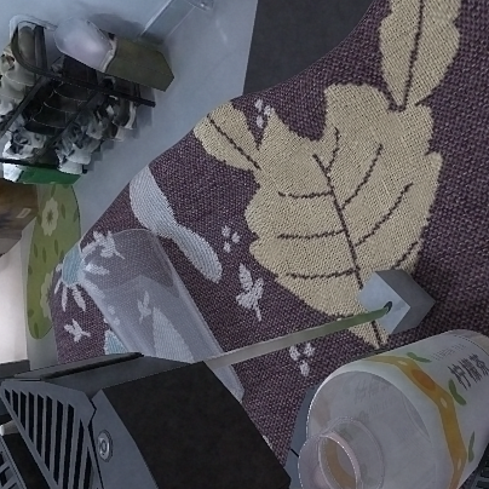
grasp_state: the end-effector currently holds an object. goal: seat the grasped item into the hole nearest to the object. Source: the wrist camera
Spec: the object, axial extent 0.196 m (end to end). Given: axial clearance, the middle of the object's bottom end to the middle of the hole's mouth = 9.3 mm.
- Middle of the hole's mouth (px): (387,308)
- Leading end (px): (384,312)
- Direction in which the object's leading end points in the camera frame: [0.58, 0.08, 0.81]
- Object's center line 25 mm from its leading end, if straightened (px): (362,317)
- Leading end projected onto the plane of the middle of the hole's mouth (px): (391,310)
